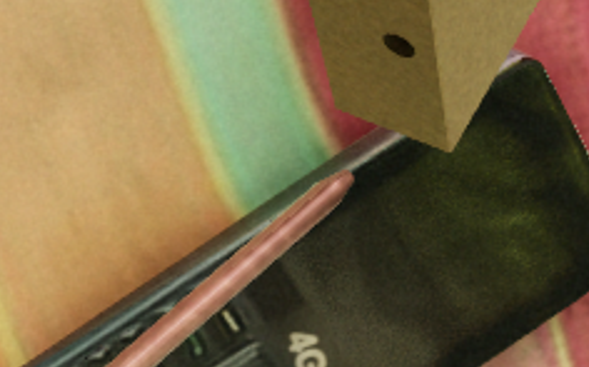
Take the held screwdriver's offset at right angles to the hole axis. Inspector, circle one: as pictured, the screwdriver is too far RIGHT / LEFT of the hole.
Right
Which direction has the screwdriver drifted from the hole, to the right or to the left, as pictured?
It has drifted to the right.
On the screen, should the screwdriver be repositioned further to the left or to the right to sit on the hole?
It should be repositioned further to the left.
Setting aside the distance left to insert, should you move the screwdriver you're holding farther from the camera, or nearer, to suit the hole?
Farther
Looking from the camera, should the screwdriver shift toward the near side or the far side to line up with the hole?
Far side
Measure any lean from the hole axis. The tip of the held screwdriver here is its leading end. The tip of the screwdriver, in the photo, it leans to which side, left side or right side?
right
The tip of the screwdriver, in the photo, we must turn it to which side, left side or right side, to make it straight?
left
